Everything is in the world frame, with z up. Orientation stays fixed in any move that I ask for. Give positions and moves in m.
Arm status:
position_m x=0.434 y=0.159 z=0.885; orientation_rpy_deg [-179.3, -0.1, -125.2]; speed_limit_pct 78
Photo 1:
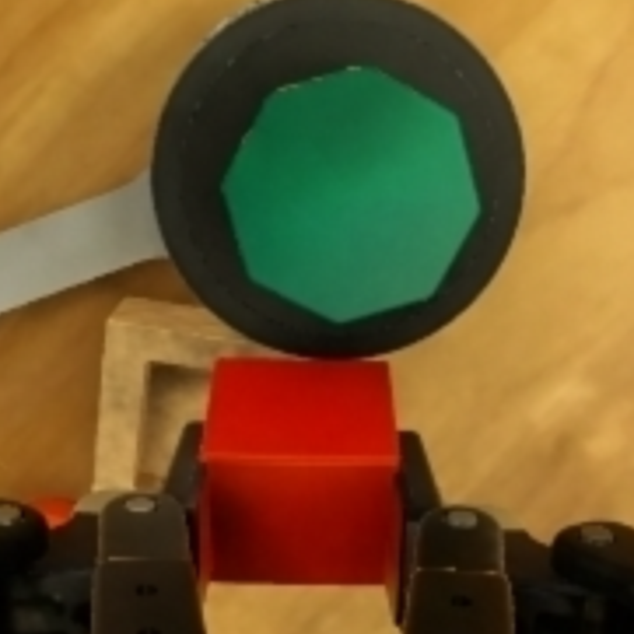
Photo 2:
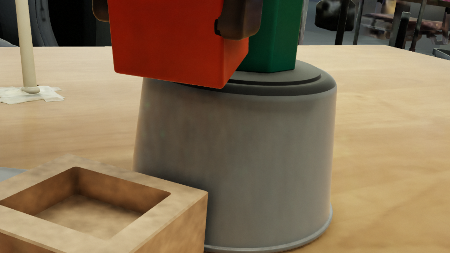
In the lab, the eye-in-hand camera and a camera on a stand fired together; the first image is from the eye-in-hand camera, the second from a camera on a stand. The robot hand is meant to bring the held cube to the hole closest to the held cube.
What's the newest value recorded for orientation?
[-179.3, -0.1, -125.2]
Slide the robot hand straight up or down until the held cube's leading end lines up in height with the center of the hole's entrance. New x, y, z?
x=0.434 y=0.159 z=0.844
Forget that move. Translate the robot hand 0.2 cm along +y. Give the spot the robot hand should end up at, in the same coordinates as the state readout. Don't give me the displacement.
x=0.434 y=0.161 z=0.885
